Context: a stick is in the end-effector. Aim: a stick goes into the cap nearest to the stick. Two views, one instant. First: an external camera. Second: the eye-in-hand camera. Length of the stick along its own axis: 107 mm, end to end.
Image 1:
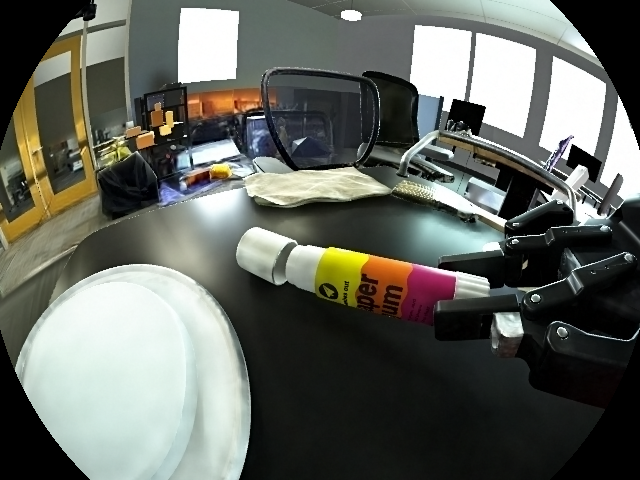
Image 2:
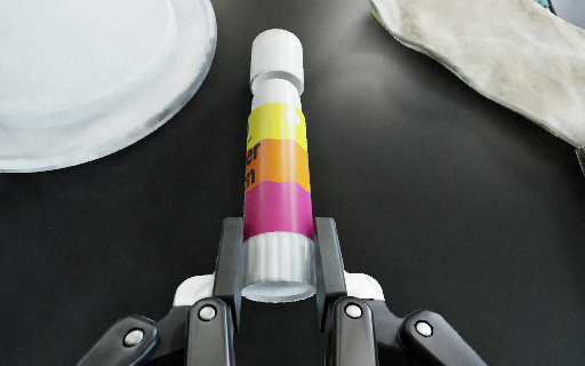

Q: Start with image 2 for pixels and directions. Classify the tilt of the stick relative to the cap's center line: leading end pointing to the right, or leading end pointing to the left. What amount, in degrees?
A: 1° left

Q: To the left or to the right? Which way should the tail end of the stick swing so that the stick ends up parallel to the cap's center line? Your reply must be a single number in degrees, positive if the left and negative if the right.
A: 1

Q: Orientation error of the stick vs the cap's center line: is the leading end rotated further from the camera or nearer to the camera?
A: Further

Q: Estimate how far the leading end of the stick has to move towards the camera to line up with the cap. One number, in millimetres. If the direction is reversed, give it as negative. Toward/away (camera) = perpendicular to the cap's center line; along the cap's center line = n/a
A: -2.4

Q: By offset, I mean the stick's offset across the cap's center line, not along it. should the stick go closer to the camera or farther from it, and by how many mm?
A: farther from the camera, 2.4 mm
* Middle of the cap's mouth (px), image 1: (286, 263)
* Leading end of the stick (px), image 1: (295, 264)
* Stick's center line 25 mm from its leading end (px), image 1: (333, 274)
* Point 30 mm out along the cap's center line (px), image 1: (329, 280)
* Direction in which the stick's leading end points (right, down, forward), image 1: [-0.89, -0.18, 0.41]
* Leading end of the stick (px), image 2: (276, 95)
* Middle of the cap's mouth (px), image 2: (276, 88)
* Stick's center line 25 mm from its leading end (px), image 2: (276, 129)
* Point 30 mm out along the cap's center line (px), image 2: (276, 133)
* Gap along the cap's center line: 7.1 mm
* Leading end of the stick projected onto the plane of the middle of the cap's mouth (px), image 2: (276, 85)
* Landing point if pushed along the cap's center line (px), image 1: (286, 260)
